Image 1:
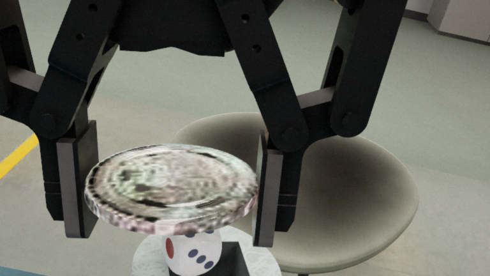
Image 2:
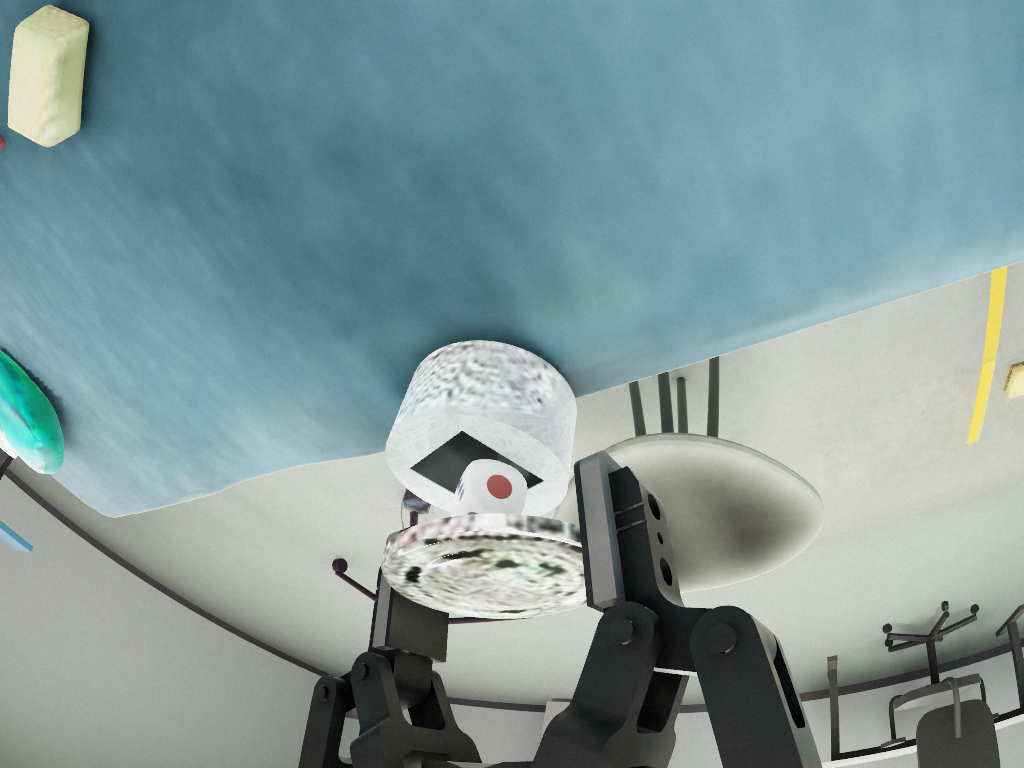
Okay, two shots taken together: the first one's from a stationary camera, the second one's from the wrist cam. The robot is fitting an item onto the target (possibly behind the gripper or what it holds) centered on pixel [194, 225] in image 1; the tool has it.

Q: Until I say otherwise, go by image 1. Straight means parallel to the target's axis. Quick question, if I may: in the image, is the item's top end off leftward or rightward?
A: It is off 8° leftward.
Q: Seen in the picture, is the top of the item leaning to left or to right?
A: left
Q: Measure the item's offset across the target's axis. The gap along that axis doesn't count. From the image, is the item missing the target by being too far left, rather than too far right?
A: Yes
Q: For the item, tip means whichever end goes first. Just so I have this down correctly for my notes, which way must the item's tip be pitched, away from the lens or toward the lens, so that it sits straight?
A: Away
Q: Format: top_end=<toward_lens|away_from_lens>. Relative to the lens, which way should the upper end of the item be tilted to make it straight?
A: top_end=toward_lens
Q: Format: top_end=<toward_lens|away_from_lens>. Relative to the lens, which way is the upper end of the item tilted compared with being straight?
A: top_end=away_from_lens
